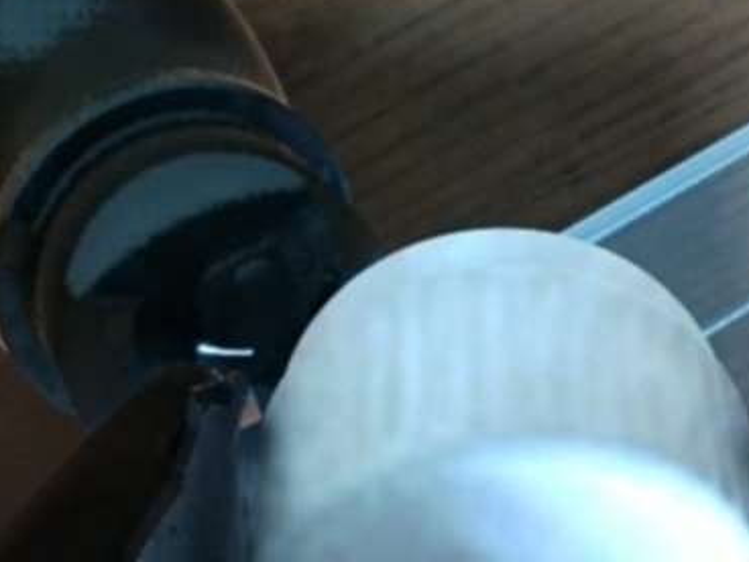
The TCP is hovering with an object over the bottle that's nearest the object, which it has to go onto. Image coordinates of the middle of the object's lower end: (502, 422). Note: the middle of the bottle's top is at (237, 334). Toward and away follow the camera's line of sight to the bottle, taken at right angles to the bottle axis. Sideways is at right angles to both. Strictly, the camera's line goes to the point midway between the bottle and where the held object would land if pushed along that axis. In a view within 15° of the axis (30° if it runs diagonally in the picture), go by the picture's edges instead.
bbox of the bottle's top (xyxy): [65, 173, 395, 490]
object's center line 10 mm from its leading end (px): (507, 525)
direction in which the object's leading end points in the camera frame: [0.00, -0.34, 0.94]
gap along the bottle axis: 16.4 mm
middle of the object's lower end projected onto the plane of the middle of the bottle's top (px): (402, 322)

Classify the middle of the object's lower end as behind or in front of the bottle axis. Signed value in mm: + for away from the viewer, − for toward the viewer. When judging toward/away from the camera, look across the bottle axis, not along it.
8.7

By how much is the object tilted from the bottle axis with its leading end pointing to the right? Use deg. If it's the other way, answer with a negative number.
24

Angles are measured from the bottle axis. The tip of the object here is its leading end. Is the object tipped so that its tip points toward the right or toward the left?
Its tip points toward the right.

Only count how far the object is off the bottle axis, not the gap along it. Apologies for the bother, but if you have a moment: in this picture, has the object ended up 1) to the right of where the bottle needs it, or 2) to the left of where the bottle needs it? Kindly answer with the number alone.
1

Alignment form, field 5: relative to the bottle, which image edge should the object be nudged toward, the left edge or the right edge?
Left edge
